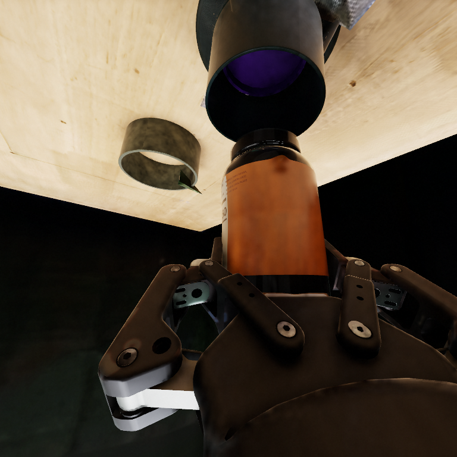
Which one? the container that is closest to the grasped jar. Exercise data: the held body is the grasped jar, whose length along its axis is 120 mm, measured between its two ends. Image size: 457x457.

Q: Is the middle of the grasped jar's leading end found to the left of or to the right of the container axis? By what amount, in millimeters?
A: right, 2.4 mm

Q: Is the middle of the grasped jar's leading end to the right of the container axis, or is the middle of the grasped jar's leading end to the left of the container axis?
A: right
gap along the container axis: 12.1 mm

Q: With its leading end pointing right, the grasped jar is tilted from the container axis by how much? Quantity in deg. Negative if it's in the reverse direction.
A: -4

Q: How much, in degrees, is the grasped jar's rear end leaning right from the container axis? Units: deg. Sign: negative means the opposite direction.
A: 4
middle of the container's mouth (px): (262, 109)
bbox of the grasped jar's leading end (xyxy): [230, 127, 300, 171]
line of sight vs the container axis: 45°
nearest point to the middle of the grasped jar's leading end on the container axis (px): (262, 124)
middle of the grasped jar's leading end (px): (264, 152)
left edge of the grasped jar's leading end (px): (230, 155)
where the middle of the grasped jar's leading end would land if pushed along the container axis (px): (264, 140)
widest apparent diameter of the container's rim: 116 px
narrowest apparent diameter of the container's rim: 94 px
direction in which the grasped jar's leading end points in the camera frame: [0.00, -0.96, 0.27]

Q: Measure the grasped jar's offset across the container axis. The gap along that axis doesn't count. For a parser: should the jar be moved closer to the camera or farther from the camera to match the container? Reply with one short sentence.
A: It should be moved closer to the camera.

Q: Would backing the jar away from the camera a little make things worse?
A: Yes
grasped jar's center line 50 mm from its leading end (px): (267, 210)
